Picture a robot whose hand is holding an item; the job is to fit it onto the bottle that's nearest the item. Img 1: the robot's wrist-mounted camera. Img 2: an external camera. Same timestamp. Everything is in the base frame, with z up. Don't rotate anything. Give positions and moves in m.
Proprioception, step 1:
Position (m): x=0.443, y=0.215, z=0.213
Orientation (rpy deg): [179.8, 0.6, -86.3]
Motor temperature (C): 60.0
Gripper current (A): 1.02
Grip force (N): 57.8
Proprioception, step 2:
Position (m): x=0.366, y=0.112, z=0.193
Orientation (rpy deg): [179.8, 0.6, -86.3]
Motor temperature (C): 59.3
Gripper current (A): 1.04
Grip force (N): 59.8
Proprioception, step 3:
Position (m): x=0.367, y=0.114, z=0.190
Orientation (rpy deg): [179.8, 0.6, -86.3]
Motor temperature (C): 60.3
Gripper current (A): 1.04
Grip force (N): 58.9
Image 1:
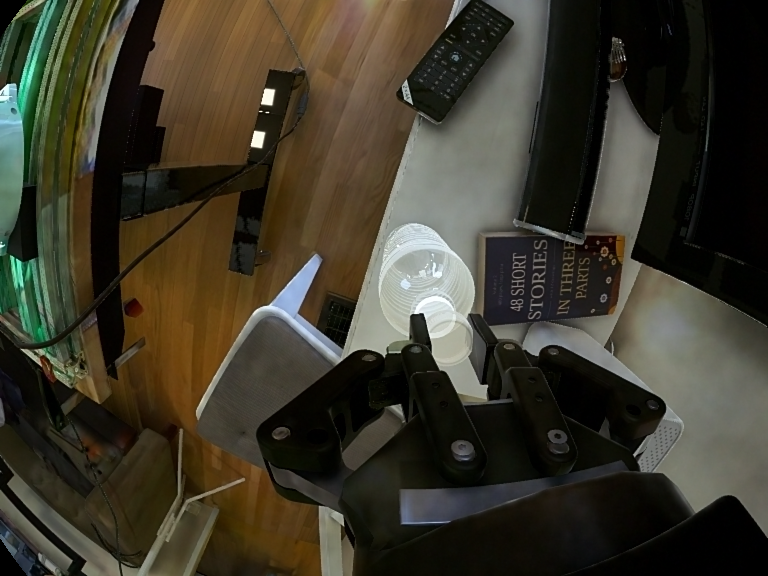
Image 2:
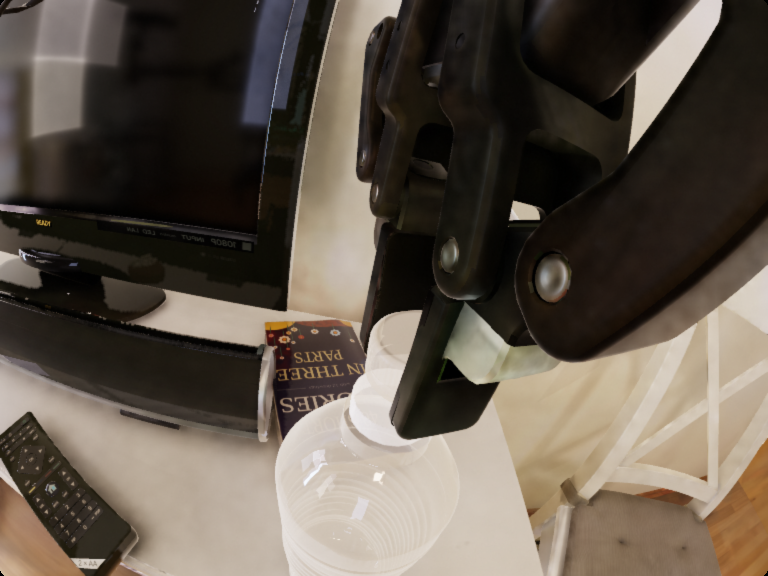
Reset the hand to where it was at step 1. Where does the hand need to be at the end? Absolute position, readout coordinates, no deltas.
x=0.443, y=0.215, z=0.213
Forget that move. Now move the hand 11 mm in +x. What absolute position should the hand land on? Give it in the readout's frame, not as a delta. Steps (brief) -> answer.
Now at x=0.367, y=0.114, z=0.190
Move by x=0.011, y=0.000, z=0.000
x: 0.367 + 0.011 = 0.378
y: 0.114 + 0.000 = 0.114
z: 0.190 + 0.000 = 0.190
=> x=0.378, y=0.114, z=0.190
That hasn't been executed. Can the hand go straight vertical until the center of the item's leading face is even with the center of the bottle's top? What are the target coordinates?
x=0.367, y=0.114, z=0.187
